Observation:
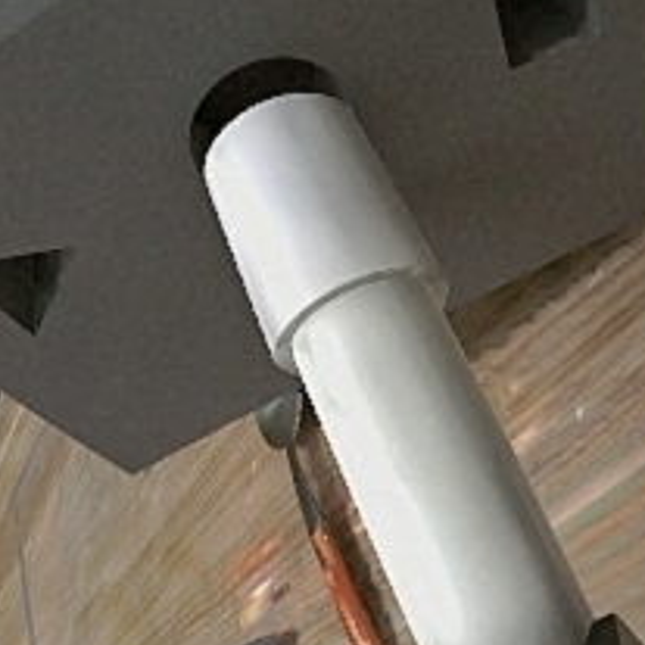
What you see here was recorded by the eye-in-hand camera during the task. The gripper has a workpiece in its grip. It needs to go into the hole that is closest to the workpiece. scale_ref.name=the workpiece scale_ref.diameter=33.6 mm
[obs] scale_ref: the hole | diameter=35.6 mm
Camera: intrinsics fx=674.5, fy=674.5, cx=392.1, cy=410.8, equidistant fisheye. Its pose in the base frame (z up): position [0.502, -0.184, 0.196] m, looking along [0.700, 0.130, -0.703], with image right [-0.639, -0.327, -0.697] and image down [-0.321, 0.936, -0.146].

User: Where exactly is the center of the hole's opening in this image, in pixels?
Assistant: (271, 131)

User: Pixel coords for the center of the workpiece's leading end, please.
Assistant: (282, 154)

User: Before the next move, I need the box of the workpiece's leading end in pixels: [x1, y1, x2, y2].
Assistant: [204, 92, 357, 209]

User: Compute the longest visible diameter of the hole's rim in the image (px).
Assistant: 168 px

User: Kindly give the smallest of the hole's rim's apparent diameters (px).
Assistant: 135 px

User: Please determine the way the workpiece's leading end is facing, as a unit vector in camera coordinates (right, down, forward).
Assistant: [-0.40, -0.86, 0.30]

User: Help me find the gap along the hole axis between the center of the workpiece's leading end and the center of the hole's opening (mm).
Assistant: 6.3 mm

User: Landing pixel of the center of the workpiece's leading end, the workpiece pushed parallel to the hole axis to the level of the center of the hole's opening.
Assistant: (275, 139)

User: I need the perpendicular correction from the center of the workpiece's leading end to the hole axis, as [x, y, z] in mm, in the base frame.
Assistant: [-0.7, -1.0, 1.9]

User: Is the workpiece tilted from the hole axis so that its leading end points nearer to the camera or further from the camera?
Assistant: nearer

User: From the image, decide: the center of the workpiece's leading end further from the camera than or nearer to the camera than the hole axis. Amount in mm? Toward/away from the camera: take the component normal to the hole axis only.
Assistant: further, 2.3 mm

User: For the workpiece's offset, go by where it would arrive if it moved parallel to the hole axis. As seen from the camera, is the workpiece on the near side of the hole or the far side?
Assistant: far

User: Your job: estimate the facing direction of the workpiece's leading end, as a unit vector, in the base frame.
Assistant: [0.74, -0.64, 0.19]

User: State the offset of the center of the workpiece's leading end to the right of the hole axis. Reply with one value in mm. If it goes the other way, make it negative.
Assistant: 0.1

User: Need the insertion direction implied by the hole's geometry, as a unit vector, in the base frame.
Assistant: [0.83, -0.55, 0.00]

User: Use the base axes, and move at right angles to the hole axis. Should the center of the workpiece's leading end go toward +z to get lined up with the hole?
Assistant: yes
